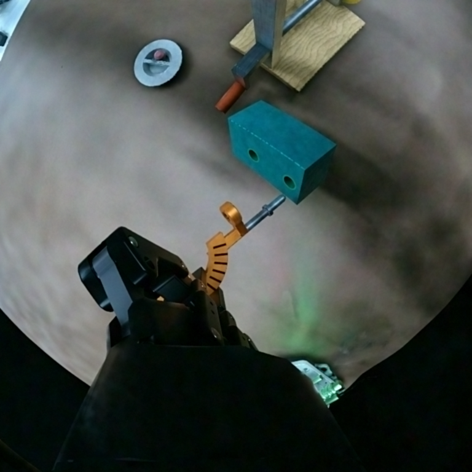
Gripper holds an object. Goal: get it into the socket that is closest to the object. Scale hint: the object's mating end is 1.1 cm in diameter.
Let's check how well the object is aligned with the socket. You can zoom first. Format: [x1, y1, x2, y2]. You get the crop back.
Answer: [250, 150, 350, 250]
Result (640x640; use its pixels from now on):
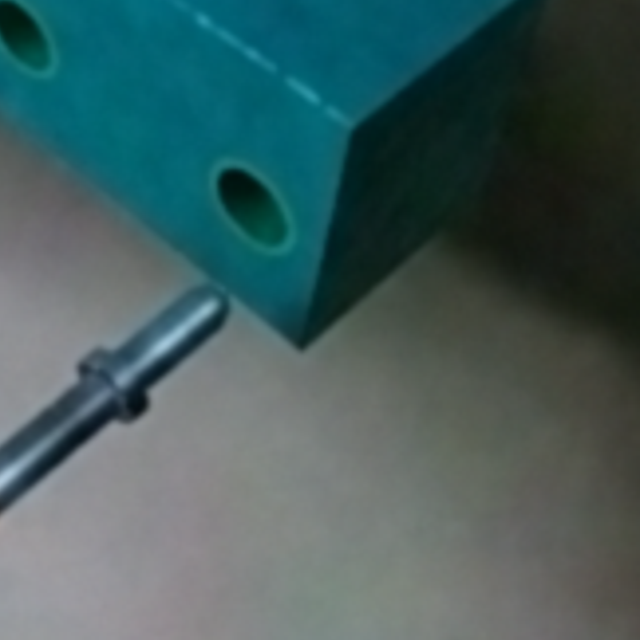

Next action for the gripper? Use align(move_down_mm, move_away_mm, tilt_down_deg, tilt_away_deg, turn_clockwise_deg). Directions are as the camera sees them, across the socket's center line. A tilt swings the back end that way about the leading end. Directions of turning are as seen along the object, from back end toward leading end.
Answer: align(-6.8, -2.3, 0, -3, 0)
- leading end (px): (219, 297)
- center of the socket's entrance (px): (251, 207)
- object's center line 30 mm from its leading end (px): (59, 430)
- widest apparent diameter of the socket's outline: 94 px
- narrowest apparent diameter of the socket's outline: 47 px
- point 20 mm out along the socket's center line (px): (152, 287)
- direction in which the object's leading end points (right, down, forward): [0.76, -0.64, 0.15]
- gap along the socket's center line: 12 mm
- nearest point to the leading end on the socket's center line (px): (193, 254)
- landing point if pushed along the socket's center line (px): (276, 249)
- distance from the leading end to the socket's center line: 7 mm
